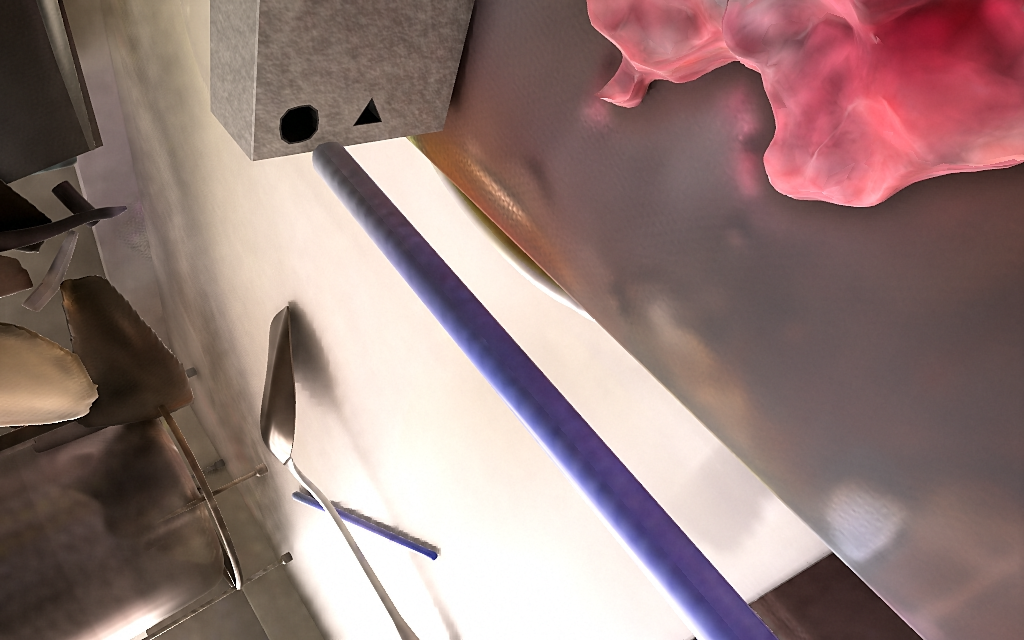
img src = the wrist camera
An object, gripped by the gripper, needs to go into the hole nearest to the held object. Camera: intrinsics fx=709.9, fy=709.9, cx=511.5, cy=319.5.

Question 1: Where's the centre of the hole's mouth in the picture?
(299, 124)

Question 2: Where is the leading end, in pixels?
(325, 154)

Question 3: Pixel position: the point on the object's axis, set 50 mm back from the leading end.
(443, 292)

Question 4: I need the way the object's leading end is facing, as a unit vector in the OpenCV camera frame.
[-0.55, -0.60, 0.59]

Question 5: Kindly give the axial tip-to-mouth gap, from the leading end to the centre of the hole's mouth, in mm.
10 mm

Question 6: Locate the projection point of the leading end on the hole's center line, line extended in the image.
(322, 149)

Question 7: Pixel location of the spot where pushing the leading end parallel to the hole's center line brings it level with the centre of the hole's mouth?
(303, 129)

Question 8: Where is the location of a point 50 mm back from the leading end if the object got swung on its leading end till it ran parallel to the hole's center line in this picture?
(467, 311)

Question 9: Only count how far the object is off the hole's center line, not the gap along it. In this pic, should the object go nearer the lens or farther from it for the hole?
Nearer

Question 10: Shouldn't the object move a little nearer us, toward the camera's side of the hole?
Yes

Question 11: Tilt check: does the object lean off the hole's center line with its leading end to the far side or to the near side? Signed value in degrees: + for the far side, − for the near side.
+10

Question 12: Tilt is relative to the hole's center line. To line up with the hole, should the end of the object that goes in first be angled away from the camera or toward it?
toward
